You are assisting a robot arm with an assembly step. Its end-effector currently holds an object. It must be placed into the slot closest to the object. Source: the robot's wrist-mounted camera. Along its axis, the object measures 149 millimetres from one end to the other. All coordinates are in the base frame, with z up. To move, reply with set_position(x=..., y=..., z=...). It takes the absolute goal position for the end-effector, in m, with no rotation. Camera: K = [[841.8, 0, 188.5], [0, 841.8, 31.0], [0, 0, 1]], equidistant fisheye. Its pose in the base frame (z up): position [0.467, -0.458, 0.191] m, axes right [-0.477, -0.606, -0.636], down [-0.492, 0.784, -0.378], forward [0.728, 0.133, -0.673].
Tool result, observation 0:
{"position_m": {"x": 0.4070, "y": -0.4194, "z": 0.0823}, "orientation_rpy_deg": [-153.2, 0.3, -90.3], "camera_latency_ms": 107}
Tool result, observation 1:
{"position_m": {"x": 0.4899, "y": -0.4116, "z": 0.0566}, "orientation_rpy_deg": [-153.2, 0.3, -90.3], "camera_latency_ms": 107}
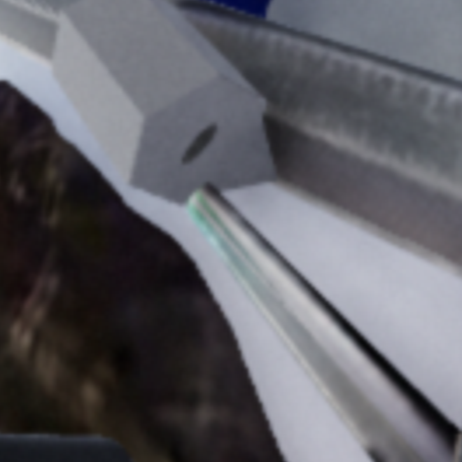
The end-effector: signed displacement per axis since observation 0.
{"x": 0.0829, "y": 0.0078, "z": -0.0257}

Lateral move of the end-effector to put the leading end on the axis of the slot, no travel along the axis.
set_position(x=0.4899, y=-0.4192, z=0.0568)

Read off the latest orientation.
[-153.2, 0.3, -90.3]
